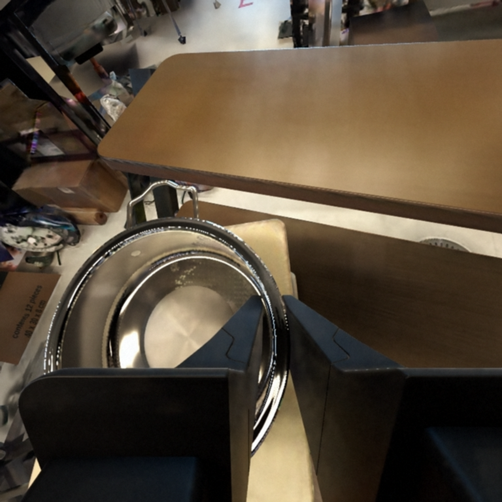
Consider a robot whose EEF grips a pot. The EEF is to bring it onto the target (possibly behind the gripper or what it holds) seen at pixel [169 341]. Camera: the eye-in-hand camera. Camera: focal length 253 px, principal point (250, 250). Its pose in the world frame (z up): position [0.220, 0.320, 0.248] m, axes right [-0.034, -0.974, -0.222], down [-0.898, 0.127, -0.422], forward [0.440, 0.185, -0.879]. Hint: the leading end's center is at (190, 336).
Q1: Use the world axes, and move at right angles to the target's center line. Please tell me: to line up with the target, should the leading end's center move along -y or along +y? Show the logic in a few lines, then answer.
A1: Move toward the bottom of the picture ≈ 5.0 mm, along [-0.97, 0.26, 0.00]
Move to the far side ≈ 24.0 mm, along [0.26, 0.97, 0.00]
y: 5.0 × 0.26 + 24.0 × 0.97 = 24.6 mm
So: +y
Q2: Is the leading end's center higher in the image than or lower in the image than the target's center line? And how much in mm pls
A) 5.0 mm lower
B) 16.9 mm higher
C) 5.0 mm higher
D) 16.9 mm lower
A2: C
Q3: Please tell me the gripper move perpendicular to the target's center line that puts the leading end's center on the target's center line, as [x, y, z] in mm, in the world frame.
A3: [1.4, 24.5, 0.0]
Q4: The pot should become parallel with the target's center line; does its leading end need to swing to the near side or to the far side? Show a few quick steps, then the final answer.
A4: Leading end at (190, 336)
30 mm back along its center line: (155, 340)
If it were straight, that would be at (156, 326)
The difference has a component of 3.3 px to the near side
At about 2.28 px/mm, that's 3.3 / 2.28 = 1.4 mm
Its rear end leans asin(1.4 / 30) = 3° that way, so its leading end points to the far side
So: near side
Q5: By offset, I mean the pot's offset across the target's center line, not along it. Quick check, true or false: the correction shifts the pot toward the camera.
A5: False
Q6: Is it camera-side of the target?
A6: Yes.
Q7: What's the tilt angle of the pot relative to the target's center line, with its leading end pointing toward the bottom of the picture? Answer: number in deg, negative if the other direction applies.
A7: -10
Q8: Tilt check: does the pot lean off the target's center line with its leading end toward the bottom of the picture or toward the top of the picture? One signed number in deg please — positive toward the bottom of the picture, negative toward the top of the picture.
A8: -10
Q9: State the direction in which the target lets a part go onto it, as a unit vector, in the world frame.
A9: [0.00, 0.00, -1.00]
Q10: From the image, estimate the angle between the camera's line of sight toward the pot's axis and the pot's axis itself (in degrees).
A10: 25
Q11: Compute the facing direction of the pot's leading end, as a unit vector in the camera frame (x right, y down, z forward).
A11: [0.21, 0.26, 0.94]
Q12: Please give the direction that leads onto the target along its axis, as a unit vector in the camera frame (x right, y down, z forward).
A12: [0.22, 0.42, 0.88]
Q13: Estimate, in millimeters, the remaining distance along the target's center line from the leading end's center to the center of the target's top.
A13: 24.3 mm
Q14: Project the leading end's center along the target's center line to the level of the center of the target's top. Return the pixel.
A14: (208, 341)
